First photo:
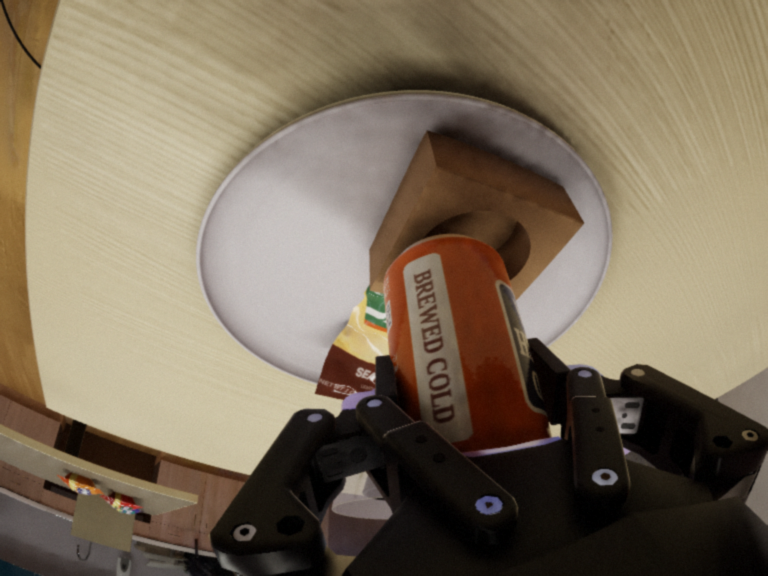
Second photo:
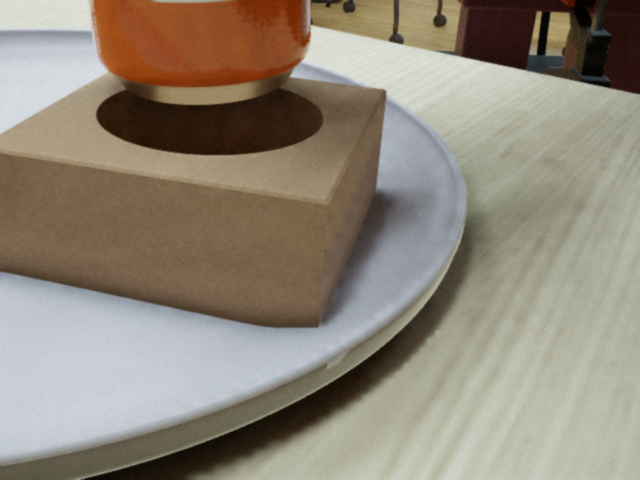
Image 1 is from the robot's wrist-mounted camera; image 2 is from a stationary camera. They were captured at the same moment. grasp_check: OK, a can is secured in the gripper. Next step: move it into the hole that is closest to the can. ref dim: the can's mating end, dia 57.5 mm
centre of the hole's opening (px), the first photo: (473, 257)
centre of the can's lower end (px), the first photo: (441, 266)
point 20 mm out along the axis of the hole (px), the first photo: (481, 288)
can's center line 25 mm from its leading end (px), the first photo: (450, 310)
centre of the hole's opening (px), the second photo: (212, 112)
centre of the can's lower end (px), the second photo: (206, 75)
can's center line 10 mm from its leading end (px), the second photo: (204, 39)
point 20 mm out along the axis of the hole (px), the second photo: (211, 35)
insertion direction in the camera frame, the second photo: [-0.06, 0.88, 0.48]
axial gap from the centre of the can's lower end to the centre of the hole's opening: 5 mm
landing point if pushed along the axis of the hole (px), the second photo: (206, 92)
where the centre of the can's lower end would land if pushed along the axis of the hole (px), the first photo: (440, 259)
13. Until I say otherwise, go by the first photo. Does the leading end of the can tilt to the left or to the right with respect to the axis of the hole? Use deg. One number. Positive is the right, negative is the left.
-1
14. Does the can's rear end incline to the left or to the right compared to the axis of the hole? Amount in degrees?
1 degree right
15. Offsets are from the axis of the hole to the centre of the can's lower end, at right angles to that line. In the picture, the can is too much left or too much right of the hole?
Too much left
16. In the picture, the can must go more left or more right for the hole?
More right
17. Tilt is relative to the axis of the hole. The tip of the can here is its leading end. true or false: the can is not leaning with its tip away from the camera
true
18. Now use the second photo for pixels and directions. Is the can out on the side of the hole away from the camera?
Yes
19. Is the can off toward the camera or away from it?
away
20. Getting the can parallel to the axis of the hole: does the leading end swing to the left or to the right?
left
